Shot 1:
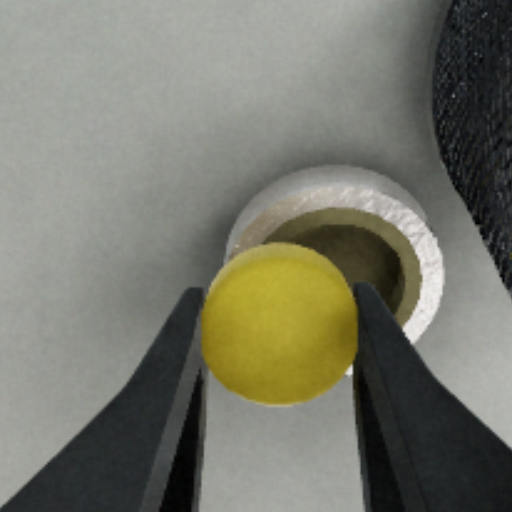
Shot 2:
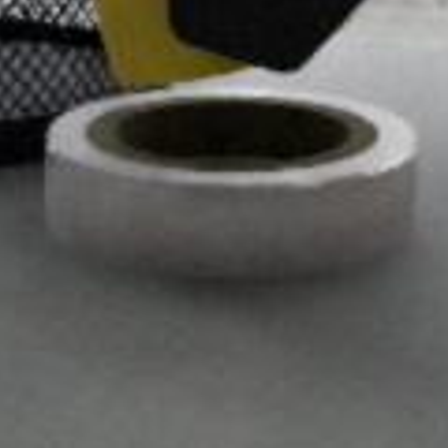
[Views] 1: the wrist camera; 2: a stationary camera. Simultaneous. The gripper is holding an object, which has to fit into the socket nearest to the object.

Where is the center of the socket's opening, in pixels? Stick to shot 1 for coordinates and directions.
(334, 288)

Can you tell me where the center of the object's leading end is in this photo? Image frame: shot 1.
(279, 315)

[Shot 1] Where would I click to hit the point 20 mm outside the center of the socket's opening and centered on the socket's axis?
(341, 340)

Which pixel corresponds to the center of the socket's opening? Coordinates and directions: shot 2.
(231, 130)

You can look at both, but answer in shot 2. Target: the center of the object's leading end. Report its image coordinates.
(232, 41)

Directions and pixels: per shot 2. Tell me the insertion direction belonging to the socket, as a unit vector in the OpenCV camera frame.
[0.00, 0.98, 0.21]

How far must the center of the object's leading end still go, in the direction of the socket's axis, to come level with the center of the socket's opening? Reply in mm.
13.8 mm

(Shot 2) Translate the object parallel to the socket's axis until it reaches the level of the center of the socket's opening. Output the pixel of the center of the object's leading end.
(231, 155)

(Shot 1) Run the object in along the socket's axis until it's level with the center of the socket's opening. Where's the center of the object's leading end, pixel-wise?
(279, 281)

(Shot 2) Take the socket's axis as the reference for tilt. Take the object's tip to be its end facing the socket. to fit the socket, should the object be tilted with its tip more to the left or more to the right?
left

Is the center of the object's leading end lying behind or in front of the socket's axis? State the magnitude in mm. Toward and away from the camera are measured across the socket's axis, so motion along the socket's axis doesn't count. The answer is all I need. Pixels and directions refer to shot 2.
In front, 11.8 mm

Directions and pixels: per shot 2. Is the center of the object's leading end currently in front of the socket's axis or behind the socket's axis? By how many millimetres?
In front, 11.8 mm

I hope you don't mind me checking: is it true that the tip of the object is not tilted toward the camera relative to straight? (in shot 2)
Yes

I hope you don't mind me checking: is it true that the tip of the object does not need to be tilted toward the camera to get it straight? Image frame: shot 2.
No
